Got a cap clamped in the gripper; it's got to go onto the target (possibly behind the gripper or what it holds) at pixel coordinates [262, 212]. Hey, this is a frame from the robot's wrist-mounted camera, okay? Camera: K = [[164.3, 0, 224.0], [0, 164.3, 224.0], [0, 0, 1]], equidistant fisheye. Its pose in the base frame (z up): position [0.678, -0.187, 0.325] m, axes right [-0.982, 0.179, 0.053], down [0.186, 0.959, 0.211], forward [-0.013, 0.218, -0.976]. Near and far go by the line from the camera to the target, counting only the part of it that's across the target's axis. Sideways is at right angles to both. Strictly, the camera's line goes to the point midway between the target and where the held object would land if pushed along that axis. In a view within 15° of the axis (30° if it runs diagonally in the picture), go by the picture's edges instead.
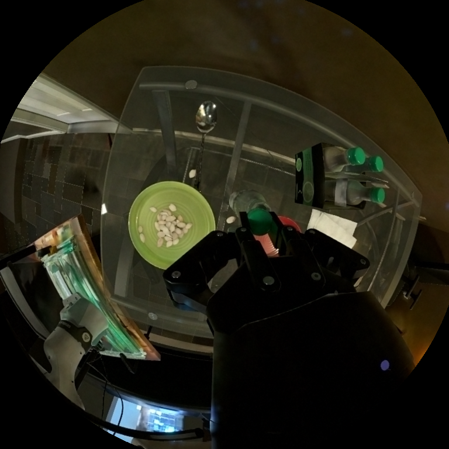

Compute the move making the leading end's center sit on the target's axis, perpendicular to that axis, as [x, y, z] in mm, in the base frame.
[-9.7, -5.1, 0.0]

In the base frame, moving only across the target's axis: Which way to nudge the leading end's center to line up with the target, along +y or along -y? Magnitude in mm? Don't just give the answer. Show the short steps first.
Move toward the bottom of the picture ≈ -10.2 mm, along [0.66, 0.75, 0.00]
Move to the far side ≈ 4.0 mm, along [-0.75, 0.66, 0.00]
y: -10.2 × 0.75 + 4.0 × 0.66 = -5.0 mm
Final answer: 5.0 mm -y

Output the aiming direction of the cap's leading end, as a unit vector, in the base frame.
[-0.06, 0.04, -1.00]

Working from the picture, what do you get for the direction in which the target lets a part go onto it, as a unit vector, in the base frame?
[0.00, 0.00, -1.00]

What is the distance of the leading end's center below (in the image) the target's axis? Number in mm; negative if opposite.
+10.2

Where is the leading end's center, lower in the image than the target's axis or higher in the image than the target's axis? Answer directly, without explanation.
Lower

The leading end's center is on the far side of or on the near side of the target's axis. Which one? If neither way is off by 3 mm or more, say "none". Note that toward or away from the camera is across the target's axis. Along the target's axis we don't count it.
Near side

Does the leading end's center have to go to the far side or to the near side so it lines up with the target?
Far side

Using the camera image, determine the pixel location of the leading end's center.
(257, 220)

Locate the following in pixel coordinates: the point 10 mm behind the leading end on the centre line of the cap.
(259, 221)

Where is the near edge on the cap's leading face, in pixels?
(246, 213)

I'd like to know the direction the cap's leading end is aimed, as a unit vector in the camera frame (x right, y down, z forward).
[0.01, -0.18, 0.98]

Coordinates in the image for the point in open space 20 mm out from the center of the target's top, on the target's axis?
(268, 215)

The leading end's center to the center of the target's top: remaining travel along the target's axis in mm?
Hard to tell from this far: about 2 to 20 mm. A closer look would help.

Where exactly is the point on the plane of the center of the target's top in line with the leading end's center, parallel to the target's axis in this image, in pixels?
(254, 218)
